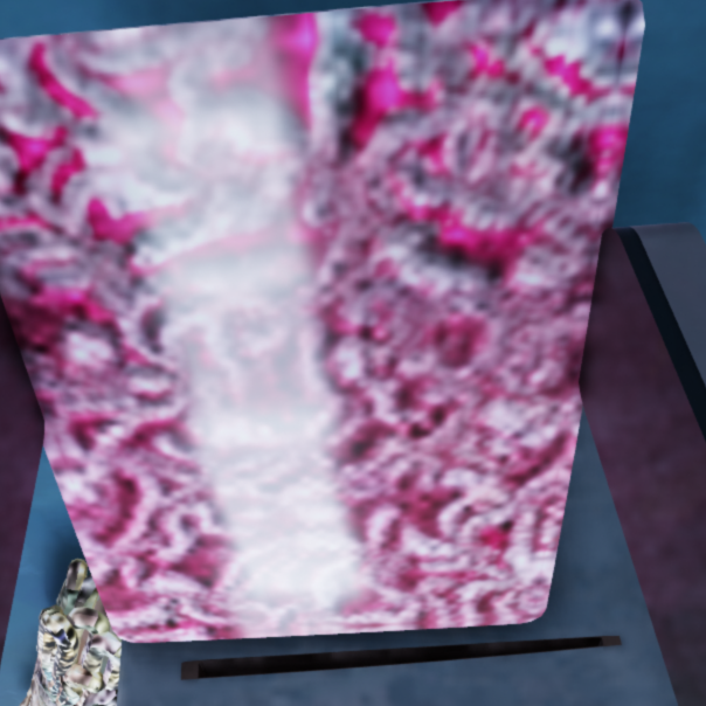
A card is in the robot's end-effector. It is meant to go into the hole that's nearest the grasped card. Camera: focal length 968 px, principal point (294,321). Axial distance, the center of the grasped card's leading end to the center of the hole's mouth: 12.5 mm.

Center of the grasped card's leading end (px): (329,632)
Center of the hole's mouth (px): (398,656)
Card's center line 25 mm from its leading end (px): (318,515)
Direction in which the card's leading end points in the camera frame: [0.07, 0.75, 0.65]
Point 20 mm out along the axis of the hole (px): (396,604)
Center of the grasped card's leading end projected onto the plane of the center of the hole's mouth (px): (335,663)
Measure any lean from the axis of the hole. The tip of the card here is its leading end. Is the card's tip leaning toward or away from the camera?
It's leaning toward the camera.
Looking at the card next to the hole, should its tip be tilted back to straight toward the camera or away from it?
Its tip should be tilted back away from the camera.
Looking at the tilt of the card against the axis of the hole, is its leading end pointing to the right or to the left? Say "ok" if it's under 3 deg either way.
ok
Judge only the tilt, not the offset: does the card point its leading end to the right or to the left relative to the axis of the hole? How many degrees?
2 deg left
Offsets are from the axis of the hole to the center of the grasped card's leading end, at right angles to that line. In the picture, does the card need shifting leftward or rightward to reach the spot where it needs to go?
It needs shifting rightward.
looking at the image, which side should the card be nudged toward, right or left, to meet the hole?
right
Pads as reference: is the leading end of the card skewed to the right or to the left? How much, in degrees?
0 deg
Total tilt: 12 deg
